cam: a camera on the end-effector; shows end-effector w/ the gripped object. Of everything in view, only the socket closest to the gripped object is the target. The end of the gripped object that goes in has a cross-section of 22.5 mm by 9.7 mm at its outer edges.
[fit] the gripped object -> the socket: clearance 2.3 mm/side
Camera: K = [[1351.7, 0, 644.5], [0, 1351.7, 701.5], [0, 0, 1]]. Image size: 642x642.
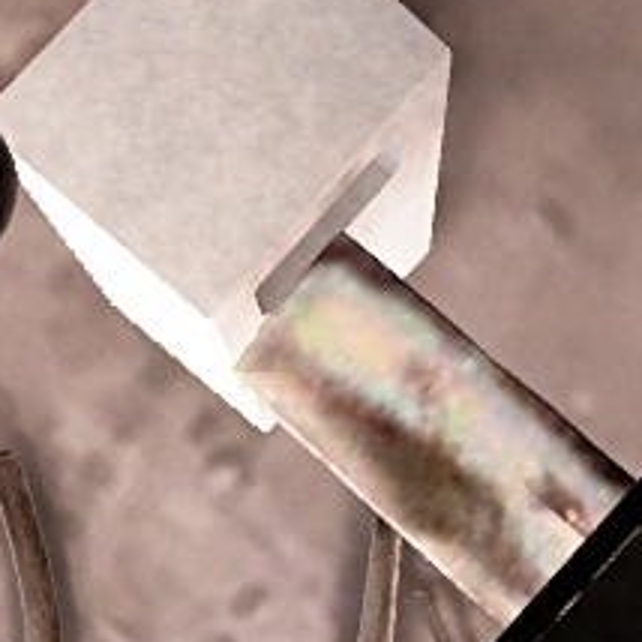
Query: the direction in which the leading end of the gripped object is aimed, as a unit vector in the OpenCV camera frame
[-0.76, -0.65, -0.09]
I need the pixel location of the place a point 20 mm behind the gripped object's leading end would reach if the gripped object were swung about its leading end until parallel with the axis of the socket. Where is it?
(416, 417)
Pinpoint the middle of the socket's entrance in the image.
(330, 226)
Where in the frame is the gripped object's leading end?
(285, 302)
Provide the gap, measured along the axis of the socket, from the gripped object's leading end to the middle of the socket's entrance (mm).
4
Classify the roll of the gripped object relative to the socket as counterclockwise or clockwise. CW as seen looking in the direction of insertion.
counterclockwise
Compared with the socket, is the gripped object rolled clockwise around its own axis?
no
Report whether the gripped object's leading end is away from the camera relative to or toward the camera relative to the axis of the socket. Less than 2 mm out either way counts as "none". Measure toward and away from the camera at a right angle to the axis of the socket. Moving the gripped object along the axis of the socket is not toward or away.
toward
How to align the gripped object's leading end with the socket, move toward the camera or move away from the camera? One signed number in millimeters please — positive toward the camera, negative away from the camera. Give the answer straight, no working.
-11
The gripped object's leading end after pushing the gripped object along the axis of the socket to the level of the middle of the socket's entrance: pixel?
(258, 279)
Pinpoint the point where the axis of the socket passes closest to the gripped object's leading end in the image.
(355, 249)
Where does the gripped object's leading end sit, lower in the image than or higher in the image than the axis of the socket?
lower
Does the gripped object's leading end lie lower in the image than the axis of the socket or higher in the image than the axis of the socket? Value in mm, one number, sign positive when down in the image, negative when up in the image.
11
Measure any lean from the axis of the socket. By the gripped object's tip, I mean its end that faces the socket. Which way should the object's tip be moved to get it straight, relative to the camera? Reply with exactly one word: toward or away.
toward
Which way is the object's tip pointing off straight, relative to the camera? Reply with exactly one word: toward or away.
away
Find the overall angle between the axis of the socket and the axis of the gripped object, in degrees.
4
